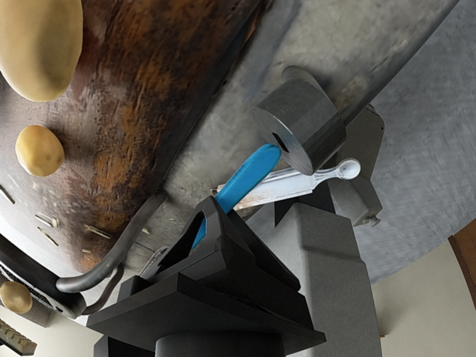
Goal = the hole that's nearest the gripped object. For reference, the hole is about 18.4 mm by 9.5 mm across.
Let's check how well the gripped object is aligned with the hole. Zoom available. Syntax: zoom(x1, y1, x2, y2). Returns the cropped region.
zoom(200, 100, 310, 210)
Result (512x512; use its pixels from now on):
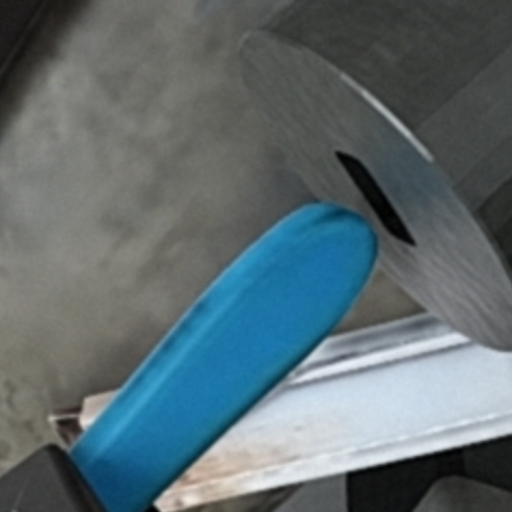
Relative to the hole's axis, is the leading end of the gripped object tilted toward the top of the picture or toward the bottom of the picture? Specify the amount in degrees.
Up, 5°
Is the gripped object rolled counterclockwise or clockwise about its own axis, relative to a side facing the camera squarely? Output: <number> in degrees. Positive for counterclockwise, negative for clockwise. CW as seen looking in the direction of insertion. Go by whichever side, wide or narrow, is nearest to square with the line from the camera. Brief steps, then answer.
Across its leading end, its midline runs from (342, 196) to (374, 236)
Square to the camera, that would run from (337, 197) to (379, 236)
So it's rolled about 28° clockwise
Answer: -28
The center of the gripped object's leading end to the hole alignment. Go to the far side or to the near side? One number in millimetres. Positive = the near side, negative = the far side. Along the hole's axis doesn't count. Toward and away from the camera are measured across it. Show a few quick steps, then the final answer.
Leading end at (358, 216), hole at (376, 198)
Gap along the axis ≈ 3.0 mm
Pushed straight in, it lands at (372, 204)
Its miss has a component of 6.1 px to the far side
Scale that way ≈ 1.65 px/mm
Offset = 6.1 / 1.65 = 3.7 mm
Answer: 3.7
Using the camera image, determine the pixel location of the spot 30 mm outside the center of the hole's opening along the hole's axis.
(230, 329)
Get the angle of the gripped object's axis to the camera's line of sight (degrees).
77°
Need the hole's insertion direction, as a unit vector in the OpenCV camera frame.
[0.75, -0.67, 0.02]
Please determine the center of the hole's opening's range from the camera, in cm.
16.7 cm
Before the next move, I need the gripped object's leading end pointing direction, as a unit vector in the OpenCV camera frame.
[0.69, -0.73, 0.02]
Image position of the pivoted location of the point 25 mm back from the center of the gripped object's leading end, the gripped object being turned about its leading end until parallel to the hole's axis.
(239, 323)
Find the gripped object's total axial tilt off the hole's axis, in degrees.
5°
